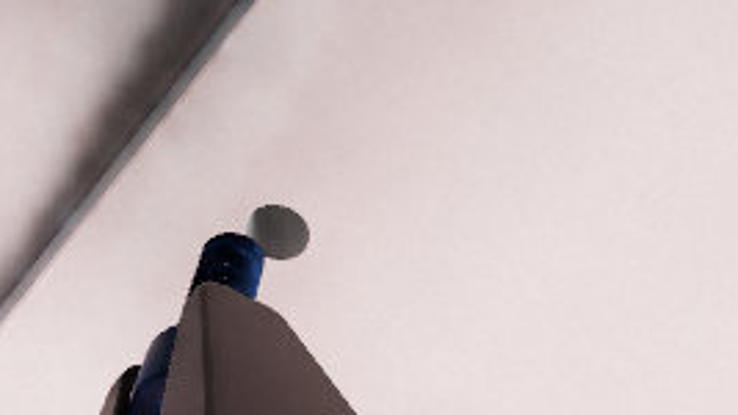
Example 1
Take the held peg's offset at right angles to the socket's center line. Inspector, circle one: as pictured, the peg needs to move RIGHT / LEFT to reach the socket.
Right

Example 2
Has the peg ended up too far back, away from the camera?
No

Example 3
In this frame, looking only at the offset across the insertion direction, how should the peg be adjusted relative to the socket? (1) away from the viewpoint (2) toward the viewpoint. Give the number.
1

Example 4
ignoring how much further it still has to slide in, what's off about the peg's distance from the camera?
it's too close
